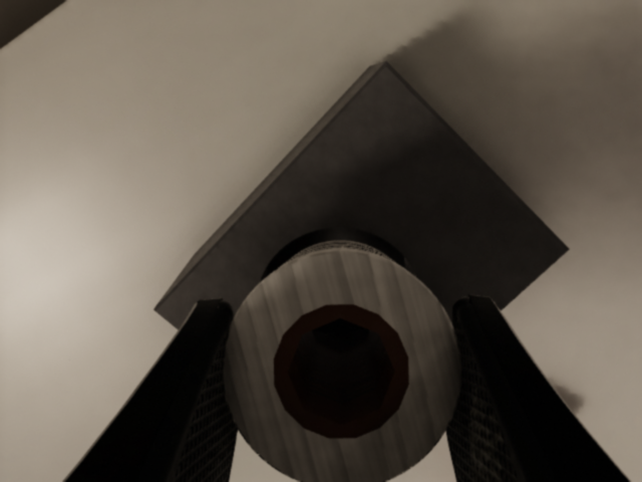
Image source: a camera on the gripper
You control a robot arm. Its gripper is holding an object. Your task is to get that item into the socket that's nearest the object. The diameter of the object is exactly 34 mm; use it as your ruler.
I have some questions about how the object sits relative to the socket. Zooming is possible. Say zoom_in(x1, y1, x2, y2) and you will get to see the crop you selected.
zoom_in(120, 20, 500, 400)
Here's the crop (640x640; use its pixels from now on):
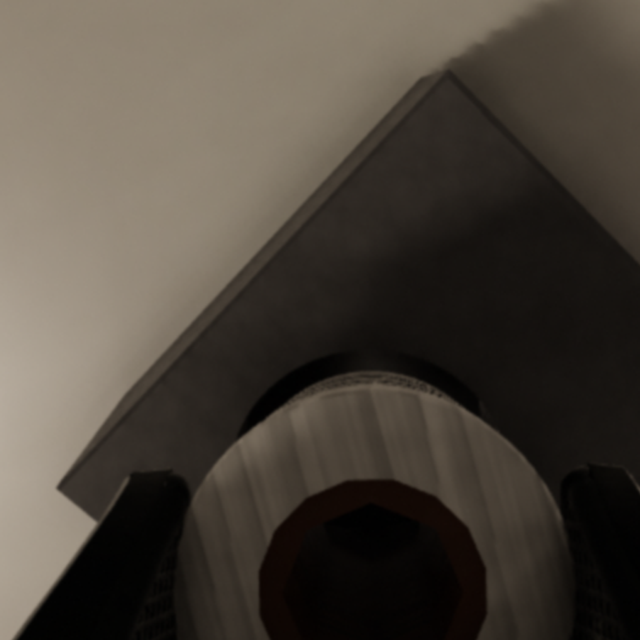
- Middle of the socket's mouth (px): (368, 485)
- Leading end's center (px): (371, 501)
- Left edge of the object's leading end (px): (242, 510)
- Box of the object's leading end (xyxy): [242, 371, 501, 629]
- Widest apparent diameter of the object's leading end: 260 px
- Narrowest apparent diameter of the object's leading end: 256 px
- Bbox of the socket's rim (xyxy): [228, 349, 508, 610]
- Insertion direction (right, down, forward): [0.00, -0.27, 0.96]
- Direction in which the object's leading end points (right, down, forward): [0.03, -0.03, 1.00]
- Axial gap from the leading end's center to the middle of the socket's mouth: 6.7 mm
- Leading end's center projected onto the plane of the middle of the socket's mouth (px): (369, 481)
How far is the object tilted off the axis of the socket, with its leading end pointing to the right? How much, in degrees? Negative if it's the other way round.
1
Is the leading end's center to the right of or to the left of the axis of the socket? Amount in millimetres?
Right, 0.3 mm
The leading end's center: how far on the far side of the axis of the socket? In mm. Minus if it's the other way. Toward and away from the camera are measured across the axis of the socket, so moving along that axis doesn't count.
-0.5
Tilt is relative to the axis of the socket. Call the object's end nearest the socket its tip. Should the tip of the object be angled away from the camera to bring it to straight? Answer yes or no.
no
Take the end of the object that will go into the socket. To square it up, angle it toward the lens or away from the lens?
Toward the lens
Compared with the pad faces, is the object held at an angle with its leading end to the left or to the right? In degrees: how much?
0 degrees
